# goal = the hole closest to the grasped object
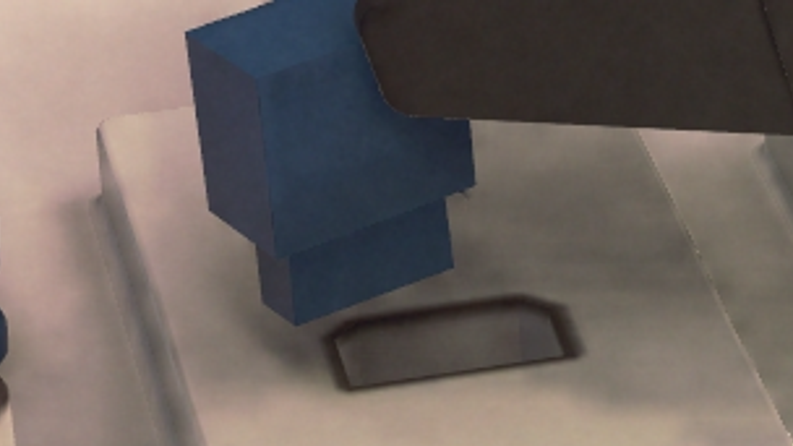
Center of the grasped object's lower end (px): (352, 281)

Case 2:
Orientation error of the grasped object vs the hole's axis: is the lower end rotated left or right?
Right

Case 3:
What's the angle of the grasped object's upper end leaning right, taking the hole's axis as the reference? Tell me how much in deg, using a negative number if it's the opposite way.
-2
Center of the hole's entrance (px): (448, 339)
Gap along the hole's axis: 7.2 mm
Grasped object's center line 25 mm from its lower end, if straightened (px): (333, 28)

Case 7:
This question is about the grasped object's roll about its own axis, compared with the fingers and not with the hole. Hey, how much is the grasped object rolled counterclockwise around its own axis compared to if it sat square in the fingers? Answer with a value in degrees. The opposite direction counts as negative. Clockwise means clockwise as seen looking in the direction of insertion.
21
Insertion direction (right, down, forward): [0.02, 0.86, 0.51]
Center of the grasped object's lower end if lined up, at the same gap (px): (443, 269)
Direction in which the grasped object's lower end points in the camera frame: [0.05, 0.86, 0.51]
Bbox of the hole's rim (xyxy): [337, 299, 565, 383]

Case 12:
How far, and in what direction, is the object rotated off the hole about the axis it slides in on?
22 degrees counterclockwise

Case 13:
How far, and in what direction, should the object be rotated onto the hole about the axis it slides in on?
22 degrees clockwise

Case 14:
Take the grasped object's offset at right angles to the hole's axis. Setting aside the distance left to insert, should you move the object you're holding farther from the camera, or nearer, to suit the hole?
Farther
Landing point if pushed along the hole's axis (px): (357, 352)
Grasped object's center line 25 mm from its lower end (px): (325, 28)

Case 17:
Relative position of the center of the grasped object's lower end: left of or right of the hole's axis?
Left

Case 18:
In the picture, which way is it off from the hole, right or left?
left
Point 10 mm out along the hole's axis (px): (442, 241)

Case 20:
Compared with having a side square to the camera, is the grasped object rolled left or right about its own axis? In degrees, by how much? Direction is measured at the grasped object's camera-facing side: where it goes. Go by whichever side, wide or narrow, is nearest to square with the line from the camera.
Right, 30 degrees
